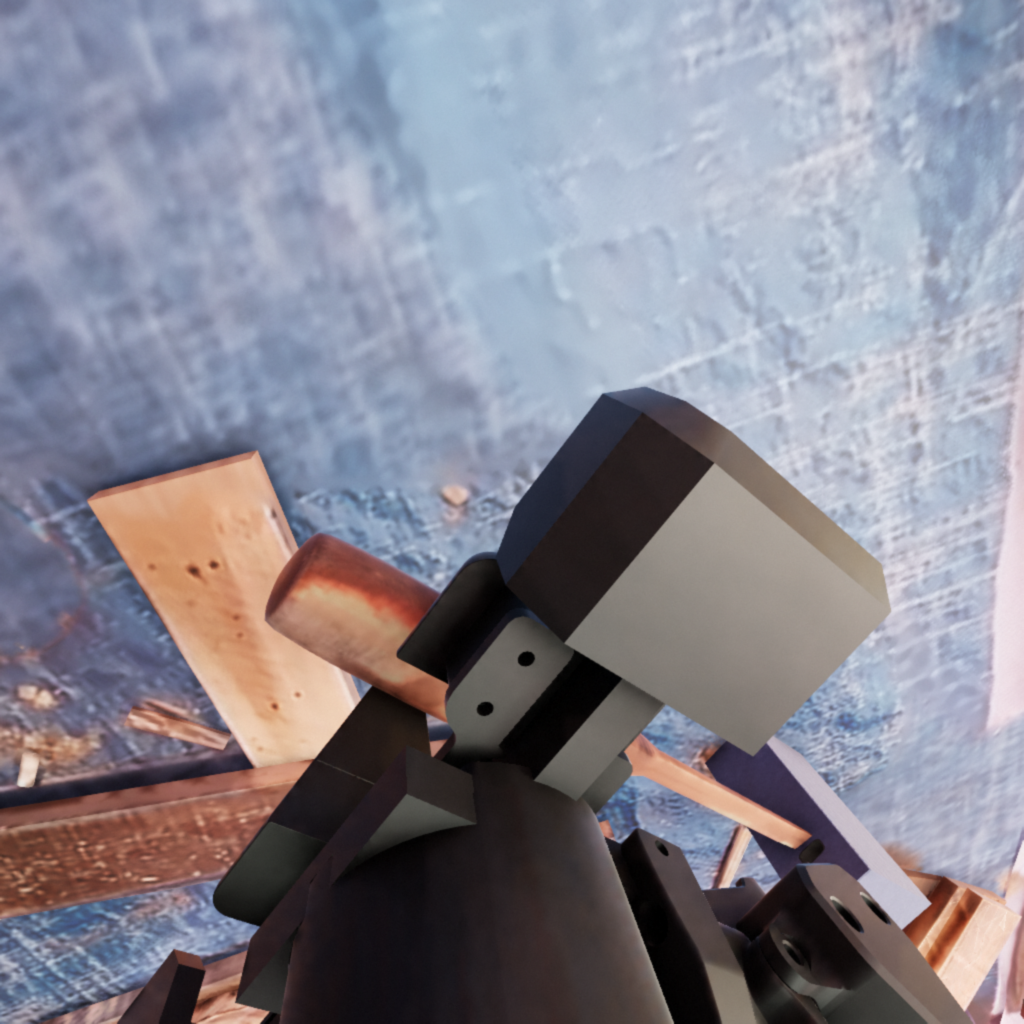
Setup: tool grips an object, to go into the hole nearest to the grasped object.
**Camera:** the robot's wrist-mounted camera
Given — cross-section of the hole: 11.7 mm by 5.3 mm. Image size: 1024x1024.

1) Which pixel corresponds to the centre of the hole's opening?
(811, 852)
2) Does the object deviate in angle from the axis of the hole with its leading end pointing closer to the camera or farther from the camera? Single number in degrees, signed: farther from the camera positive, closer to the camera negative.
-1
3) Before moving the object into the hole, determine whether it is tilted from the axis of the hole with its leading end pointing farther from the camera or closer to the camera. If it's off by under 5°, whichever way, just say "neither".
neither
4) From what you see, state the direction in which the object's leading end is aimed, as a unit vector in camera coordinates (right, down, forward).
[0.77, 0.53, 0.37]
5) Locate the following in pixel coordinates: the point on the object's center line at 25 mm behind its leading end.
(769, 823)
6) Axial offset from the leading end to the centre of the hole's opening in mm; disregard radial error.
2.7 mm
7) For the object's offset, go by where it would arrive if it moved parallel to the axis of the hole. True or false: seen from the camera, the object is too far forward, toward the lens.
False
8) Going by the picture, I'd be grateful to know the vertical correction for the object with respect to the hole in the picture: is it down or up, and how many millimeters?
Down, 2.2 mm
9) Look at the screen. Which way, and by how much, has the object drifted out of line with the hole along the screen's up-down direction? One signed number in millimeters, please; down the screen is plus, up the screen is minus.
-2.2 mm
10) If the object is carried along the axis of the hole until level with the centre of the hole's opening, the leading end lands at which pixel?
(806, 843)
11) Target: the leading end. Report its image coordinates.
(803, 841)
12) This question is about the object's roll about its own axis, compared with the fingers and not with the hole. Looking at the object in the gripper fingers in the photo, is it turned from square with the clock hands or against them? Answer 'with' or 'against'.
with
